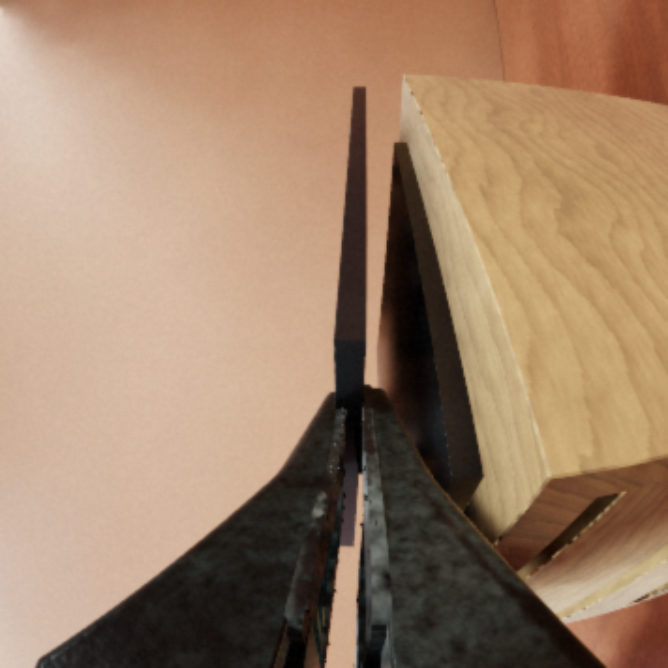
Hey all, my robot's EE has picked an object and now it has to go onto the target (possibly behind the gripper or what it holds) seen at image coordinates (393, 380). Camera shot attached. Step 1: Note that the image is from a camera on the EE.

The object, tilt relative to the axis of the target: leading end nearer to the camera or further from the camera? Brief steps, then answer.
If it were straight, the object would be seen about 88° from end-on
It's seen about 90° from end-on
Its back end leans 90 - 88 = 2° further from the camera, so its leading end points nearer to the camera
=> Nearer
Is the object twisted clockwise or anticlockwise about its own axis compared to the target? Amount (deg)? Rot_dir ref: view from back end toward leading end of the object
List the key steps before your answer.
Across its leading end, its midline runs from x=359, y=400 to x=366, y=155
Matched to the target, that would run from x=359, y=405 to x=366, y=151
So it's rolled about 2° clockwise
=> Clockwise, 2°
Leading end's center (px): x=362, y=307
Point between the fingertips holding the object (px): x=351, y=414
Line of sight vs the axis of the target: 84°
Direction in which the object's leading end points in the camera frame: [1.00, 0.02, -0.06]
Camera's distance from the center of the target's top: 15.2 cm
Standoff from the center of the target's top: 10.5 mm
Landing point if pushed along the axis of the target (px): x=393, y=308
